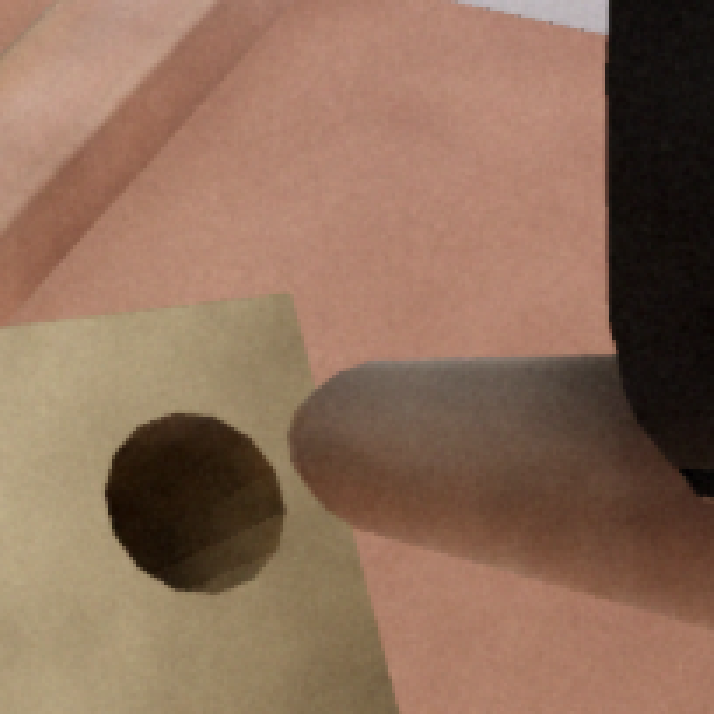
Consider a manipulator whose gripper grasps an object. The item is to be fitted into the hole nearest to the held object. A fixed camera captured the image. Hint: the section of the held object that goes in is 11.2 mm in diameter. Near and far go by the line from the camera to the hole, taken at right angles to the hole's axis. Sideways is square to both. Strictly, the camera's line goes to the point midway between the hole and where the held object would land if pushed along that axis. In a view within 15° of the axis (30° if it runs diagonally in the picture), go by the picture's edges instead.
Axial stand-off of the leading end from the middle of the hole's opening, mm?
26.4 mm

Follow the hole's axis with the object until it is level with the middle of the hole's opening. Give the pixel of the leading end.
(174, 529)

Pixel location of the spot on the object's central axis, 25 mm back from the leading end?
(641, 478)

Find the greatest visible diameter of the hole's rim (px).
190 px

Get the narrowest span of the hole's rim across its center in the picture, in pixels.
167 px

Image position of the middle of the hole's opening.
(195, 501)

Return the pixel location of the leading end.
(344, 441)

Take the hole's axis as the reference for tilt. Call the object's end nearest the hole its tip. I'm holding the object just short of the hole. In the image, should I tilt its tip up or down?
Down

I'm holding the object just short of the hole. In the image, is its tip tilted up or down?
Up

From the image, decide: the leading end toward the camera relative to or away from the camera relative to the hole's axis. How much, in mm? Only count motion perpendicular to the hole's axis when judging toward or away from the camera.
Toward, 2.2 mm

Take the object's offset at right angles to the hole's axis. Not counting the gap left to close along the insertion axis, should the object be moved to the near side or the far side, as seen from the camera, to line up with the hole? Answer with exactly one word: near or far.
far

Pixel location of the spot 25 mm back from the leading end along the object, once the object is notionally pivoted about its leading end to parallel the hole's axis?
(596, 310)

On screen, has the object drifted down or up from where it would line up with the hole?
Down

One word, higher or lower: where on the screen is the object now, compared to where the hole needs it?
lower

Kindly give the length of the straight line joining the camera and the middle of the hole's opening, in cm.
14.0 cm
